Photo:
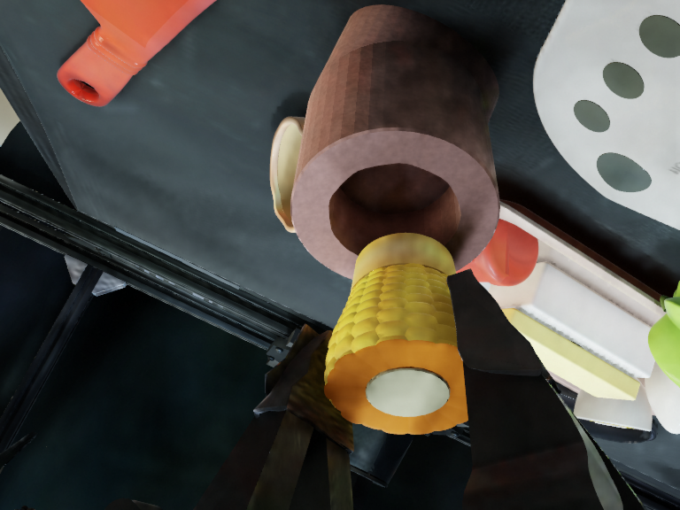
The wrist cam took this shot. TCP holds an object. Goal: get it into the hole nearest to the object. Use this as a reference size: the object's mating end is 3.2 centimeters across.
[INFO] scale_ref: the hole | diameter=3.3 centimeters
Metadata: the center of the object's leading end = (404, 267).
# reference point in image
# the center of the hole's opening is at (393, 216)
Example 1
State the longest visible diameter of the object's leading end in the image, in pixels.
99
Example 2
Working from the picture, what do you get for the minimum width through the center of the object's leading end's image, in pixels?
69
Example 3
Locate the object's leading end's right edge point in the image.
(454, 267)
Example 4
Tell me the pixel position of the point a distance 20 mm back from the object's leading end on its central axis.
(405, 326)
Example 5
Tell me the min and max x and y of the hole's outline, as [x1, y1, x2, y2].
[328, 163, 460, 262]
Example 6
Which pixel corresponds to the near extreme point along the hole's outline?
(393, 162)
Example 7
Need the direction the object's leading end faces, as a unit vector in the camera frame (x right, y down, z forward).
[0.05, -0.70, 0.71]
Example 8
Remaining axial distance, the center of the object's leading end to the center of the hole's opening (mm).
1 mm
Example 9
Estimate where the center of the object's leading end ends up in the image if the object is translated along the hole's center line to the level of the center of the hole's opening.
(404, 264)
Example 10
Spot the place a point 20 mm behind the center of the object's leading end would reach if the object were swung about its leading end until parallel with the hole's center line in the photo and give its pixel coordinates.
(404, 325)
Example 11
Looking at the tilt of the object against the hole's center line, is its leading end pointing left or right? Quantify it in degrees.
1° left
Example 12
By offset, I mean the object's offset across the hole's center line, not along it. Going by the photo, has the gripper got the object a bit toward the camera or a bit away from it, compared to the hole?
A bit away from the camera, 17 mm.
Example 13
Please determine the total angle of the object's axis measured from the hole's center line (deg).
1
